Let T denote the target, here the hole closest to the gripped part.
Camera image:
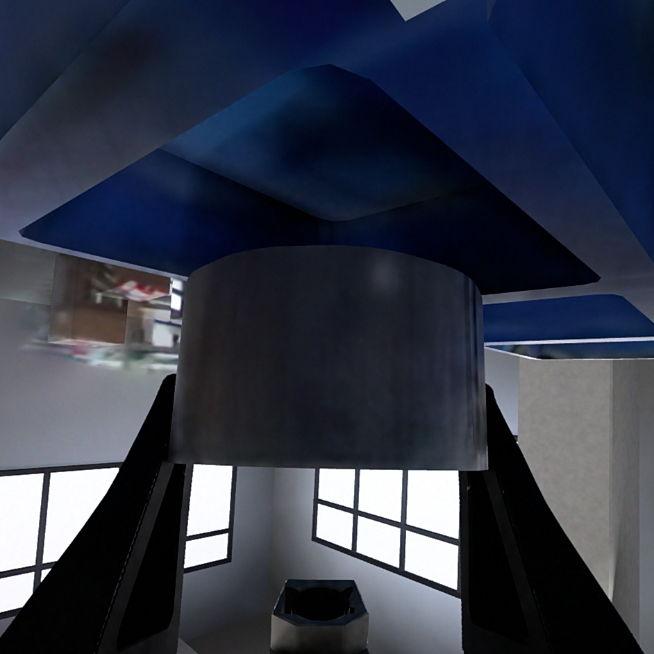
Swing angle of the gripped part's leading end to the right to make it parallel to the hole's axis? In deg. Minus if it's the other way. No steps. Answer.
0.7
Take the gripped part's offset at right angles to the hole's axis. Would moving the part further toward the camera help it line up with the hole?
Yes
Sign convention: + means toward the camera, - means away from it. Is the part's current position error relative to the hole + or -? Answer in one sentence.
The error is -.
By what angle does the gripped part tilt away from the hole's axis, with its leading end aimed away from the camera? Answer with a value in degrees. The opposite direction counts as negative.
7.7
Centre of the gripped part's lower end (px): (335, 306)
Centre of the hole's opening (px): (331, 260)
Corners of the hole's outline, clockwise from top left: (8, 235), (332, 42), (607, 282), (331, 310)
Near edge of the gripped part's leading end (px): (339, 244)
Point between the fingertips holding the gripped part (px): (332, 385)
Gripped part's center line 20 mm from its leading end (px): (333, 381)
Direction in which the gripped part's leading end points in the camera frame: [0.02, -0.98, 0.21]
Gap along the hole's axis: 10 mm
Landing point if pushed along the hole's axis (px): (337, 269)
